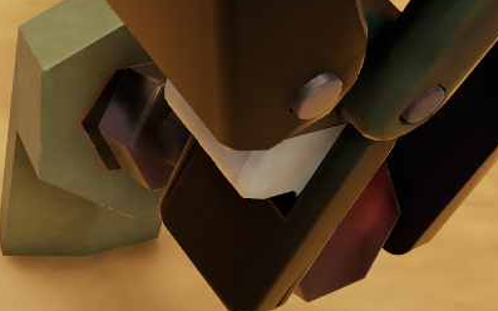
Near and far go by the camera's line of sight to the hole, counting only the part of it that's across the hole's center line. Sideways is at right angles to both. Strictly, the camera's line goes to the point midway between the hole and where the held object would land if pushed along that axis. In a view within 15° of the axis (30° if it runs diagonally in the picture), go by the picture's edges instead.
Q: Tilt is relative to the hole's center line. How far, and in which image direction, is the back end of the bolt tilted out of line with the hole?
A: 15° to the right

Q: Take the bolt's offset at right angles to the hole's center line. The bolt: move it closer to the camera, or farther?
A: Farther
